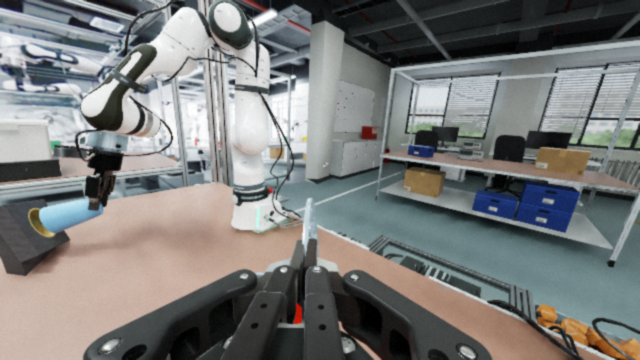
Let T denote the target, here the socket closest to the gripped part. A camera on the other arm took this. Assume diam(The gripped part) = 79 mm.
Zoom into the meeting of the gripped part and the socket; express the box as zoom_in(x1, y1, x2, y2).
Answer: zoom_in(10, 170, 110, 270)
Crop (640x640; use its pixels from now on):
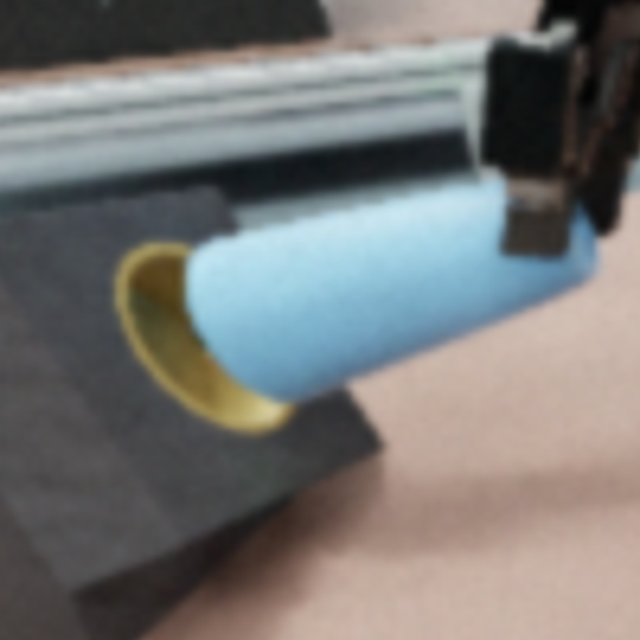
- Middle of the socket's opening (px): (213, 337)
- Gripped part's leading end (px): (257, 322)
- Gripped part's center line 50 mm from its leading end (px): (406, 277)
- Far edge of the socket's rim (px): (268, 317)
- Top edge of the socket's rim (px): (154, 253)
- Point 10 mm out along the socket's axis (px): (244, 326)
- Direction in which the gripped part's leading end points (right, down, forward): [-0.83, 0.33, -0.44]
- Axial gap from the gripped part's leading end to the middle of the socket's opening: 11.5 mm
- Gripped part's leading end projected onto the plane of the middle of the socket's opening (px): (222, 334)
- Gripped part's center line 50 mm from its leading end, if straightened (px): (402, 271)
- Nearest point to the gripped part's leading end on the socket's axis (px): (248, 324)
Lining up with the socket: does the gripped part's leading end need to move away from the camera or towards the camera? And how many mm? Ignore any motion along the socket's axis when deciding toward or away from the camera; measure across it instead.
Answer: Unclear from this view: probably between 20.0 mm towards and 2.0 mm towards. I'd look again from closer, or from another side.
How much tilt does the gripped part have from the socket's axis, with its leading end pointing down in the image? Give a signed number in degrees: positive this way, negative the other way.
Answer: -4
